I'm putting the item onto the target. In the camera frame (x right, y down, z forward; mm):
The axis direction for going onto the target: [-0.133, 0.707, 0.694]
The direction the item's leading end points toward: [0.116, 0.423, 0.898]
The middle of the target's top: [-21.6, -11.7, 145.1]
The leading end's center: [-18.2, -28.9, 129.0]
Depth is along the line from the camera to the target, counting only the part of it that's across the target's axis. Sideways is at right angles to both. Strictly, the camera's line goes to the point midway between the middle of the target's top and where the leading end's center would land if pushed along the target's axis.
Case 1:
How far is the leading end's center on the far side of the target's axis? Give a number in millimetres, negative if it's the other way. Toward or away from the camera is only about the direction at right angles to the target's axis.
0.5

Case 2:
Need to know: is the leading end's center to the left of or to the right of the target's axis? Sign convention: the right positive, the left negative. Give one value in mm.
0.3

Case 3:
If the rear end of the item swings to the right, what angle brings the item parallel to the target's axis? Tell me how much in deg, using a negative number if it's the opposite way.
15

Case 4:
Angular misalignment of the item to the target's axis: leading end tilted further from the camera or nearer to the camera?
Further
